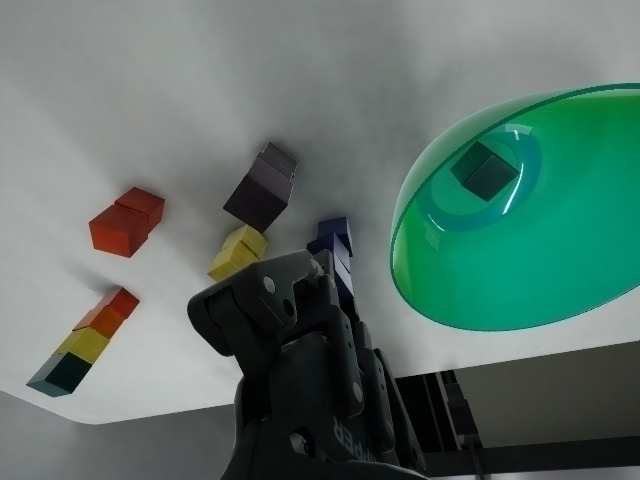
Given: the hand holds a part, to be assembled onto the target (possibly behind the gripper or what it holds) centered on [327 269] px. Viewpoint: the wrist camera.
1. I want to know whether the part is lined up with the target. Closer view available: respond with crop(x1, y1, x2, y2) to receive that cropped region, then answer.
crop(280, 220, 380, 320)
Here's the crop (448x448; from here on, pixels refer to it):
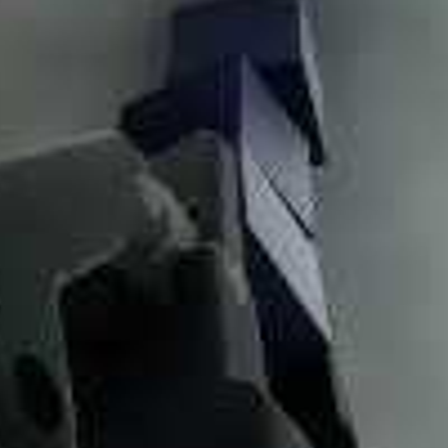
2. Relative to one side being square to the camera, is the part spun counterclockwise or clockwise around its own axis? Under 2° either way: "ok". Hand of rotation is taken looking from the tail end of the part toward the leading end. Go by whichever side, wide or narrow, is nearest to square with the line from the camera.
Counterclockwise
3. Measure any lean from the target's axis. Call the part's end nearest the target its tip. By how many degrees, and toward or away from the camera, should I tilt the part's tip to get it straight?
11.1 degrees, toward the camera.
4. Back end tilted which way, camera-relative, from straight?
Toward the camera.
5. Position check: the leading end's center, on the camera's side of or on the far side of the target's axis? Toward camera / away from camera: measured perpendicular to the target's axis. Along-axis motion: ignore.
Camera's side
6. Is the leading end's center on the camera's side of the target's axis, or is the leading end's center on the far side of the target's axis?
Camera's side
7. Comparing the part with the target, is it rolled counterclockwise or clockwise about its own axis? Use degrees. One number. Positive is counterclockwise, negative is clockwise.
-0.9
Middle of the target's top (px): (212, 220)
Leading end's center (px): (209, 230)
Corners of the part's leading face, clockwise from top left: (98, 206), (238, 133), (317, 253), (182, 319)
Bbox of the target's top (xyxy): [105, 139, 317, 294]
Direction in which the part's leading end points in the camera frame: [0.00, -0.44, 0.90]
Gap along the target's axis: 7.2 mm
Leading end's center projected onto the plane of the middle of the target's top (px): (210, 199)
